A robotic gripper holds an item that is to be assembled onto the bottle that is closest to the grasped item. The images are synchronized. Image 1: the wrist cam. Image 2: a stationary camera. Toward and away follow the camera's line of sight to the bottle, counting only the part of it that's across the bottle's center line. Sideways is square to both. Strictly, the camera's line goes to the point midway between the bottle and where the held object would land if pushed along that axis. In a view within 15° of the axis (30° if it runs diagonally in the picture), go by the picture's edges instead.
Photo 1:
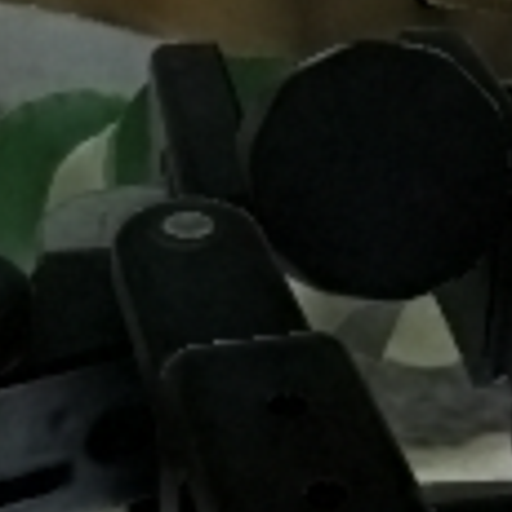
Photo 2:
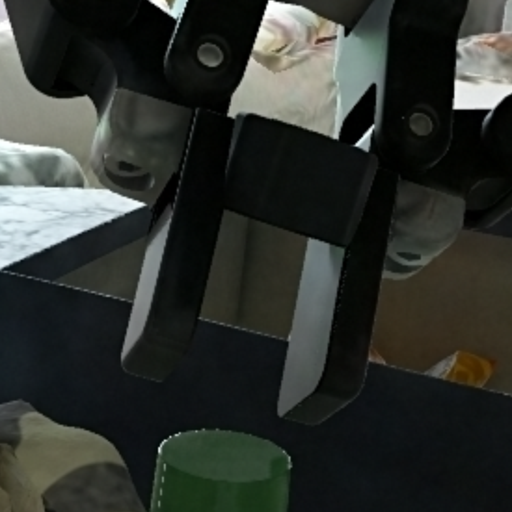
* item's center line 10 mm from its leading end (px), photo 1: (371, 173)
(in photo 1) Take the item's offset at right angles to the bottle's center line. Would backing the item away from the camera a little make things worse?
No
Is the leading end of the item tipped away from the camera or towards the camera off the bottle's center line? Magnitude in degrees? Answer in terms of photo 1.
away, 16.5°
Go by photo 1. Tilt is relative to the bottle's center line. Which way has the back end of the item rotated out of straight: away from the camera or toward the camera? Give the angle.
Toward the camera, 16.5°
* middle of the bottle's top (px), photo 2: (225, 454)
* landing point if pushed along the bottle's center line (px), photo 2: (254, 433)
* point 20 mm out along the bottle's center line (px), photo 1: (339, 104)
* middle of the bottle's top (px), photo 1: (270, 141)
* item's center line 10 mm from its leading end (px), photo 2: (299, 164)
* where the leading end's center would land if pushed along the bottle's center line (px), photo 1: (229, 223)
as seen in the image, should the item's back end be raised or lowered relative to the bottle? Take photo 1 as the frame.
it should be raised.
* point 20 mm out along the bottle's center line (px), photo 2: (239, 329)
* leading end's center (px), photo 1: (350, 171)
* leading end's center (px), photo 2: (279, 226)
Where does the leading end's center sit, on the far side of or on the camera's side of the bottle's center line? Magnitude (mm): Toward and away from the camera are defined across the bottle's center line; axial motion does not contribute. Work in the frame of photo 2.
far side, 10.0 mm
